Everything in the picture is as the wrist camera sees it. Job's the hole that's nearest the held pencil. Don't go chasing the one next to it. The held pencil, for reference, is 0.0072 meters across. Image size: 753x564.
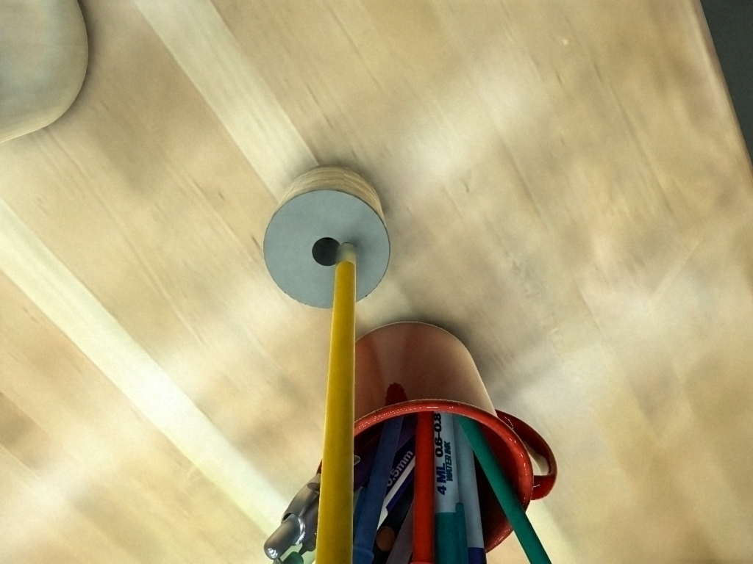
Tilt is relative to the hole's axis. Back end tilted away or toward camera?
away
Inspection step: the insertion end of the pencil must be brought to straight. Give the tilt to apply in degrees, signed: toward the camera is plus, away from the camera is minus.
-11.8°
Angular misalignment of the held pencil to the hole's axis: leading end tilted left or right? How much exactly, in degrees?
Right, 0.8°
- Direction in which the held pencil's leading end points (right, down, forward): [-0.03, -0.56, 0.83]
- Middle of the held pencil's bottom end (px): (346, 248)
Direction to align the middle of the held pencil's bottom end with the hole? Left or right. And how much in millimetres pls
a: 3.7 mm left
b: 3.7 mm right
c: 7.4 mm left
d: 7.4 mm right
c
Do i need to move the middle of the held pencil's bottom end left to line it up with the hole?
Yes
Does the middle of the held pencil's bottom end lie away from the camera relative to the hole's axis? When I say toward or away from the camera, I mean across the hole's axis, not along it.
No
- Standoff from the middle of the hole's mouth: 3.3 mm
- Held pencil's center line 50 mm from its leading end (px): (343, 332)
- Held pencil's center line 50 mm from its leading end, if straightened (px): (347, 303)
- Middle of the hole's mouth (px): (327, 251)
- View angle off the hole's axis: 19.1°
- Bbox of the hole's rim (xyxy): [311, 237, 342, 266]
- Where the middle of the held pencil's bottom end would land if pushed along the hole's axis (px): (346, 245)
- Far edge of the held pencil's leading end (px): (346, 255)
